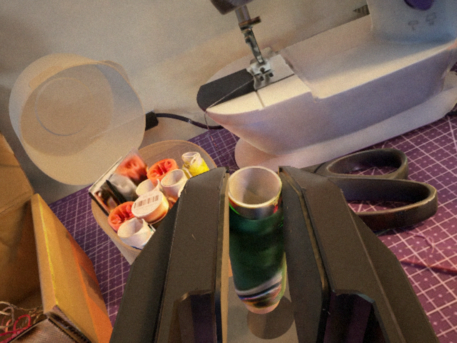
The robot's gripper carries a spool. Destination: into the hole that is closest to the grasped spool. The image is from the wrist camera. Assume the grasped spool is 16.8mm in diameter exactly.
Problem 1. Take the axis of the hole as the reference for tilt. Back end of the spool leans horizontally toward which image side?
Right
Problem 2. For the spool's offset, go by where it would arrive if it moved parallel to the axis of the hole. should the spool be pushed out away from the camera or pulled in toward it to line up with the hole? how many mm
pushed out away from the camera, 2 mm
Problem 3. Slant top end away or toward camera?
away
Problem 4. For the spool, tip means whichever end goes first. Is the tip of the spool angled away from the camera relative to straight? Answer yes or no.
yes
